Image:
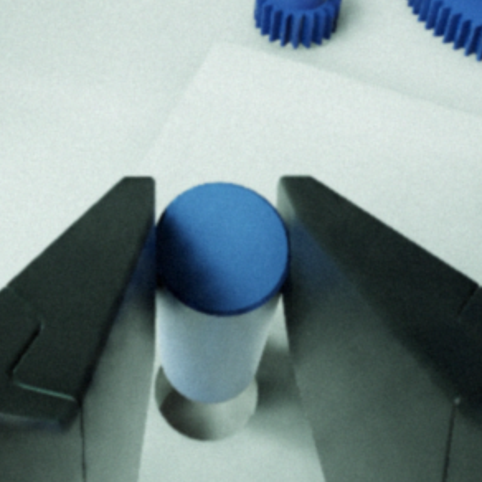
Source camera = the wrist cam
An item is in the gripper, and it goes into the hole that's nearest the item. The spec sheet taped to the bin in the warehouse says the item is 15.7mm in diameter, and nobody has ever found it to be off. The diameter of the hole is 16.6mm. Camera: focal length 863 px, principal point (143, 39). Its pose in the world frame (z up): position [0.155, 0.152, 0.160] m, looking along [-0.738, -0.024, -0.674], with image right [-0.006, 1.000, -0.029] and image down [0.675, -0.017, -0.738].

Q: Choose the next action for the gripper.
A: Tilt the item's top 14° to the far side, pivoting on its lower end. Move the item 1.6 mm to the near side. Then slide it straight in.
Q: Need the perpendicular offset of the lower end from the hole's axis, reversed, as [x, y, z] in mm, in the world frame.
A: [1.6, -0.5, 0.0]
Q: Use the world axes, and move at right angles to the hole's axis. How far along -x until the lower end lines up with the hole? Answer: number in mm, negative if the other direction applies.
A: -1.6
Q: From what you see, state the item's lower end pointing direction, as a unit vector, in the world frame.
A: [-0.25, 0.01, -0.97]
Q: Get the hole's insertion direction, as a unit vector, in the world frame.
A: [0.00, 0.00, -1.00]
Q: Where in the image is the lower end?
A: (209, 352)
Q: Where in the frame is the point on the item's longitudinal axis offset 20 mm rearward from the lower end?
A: (213, 317)
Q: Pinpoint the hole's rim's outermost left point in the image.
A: (155, 384)
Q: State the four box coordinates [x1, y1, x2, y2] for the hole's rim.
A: [155, 341, 256, 440]
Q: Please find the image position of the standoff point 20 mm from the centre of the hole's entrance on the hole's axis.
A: (208, 326)
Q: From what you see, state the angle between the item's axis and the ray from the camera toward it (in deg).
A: 14
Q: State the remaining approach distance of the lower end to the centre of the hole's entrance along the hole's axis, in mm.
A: 9.2 mm
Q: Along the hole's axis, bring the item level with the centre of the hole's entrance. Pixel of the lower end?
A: (208, 379)
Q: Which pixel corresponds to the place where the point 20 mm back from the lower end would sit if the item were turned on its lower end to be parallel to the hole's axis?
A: (212, 284)
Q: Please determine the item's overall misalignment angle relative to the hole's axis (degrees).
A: 14
